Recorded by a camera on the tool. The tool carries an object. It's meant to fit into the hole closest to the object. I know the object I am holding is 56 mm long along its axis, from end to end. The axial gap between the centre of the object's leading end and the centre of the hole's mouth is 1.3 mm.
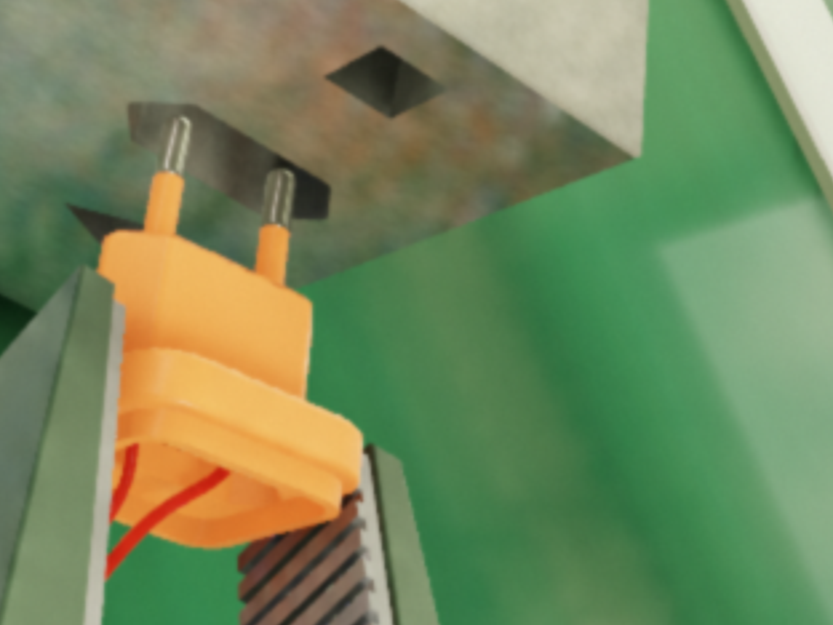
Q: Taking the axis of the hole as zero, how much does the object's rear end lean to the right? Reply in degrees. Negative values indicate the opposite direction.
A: +5

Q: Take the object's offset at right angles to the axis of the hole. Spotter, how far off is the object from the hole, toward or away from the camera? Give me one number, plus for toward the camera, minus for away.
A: +6.6 mm

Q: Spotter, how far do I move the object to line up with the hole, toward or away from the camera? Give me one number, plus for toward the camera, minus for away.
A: -6.6 mm
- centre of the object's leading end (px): [231, 146]
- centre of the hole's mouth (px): [230, 162]
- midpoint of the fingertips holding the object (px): [187, 445]
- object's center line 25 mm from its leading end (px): [205, 322]
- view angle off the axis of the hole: 61°
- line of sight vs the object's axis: 60°
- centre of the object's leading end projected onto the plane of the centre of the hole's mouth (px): [233, 138]
